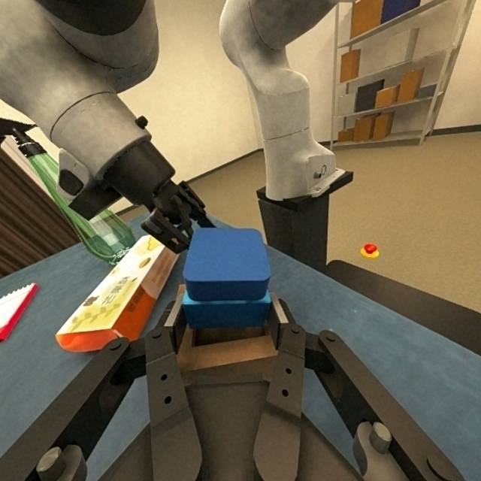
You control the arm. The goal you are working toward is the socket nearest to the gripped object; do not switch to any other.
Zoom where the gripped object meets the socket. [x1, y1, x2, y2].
[160, 230, 330, 400]
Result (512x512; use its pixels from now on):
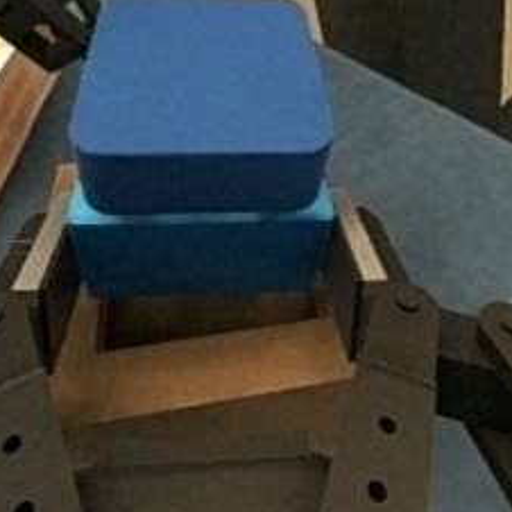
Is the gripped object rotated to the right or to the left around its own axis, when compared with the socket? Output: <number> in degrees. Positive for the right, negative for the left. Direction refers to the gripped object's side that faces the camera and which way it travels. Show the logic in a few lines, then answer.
Across its leading end, its midline runs from (104, 196) to (299, 193)
Matched to the socket, that would run from (103, 206) to (297, 184)
So it's rolled about 6° to the left
=> -6
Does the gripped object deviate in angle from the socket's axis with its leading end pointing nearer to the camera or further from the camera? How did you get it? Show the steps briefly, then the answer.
If it were straight, the gripped object would be seen about 51° from end-on
It's seen about 34° from end-on
Its back end leans 51 - 34 = 17° nearer to the camera, so its leading end points further from the camera
=> further
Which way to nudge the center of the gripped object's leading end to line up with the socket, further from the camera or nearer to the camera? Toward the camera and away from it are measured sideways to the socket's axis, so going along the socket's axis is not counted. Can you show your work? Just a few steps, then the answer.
Leading end at (203, 195), socket at (208, 242)
Gap along the axis ≈ 13.5 mm
Pushed straight in, it lands at (204, 227)
Its miss has a component of 14.7 px further from the camera
Scale that way ≈ 2.22 px/mm
Offset = 14.7 / 2.22 = 6.6 mm
=> nearer
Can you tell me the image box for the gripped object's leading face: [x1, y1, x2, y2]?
[86, 120, 314, 298]
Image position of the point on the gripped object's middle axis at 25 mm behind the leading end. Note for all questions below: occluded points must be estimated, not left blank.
(203, 146)
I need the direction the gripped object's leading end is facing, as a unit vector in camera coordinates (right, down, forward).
[-0.05, 0.78, 0.62]
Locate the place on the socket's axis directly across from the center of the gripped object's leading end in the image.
(207, 208)
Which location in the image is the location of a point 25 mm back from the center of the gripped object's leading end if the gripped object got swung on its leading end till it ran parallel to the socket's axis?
(201, 129)
